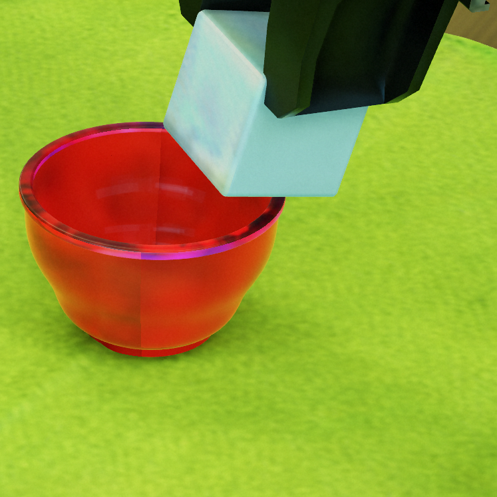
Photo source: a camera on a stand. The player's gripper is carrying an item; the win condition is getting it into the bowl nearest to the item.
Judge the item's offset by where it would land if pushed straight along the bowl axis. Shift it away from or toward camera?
Away
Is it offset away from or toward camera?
Toward
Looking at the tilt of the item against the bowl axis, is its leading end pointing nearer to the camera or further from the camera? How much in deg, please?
nearer, 1.8°
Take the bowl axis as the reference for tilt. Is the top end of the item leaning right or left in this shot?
Right.
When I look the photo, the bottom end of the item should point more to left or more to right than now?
right
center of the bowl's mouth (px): (152, 183)
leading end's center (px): (247, 162)
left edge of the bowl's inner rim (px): (32, 177)
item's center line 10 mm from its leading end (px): (264, 112)
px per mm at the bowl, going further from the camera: 2.7
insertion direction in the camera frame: [-0.02, 0.87, 0.50]
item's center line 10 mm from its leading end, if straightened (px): (250, 111)
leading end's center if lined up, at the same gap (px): (153, 140)
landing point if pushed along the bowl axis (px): (245, 205)
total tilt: 14.1°
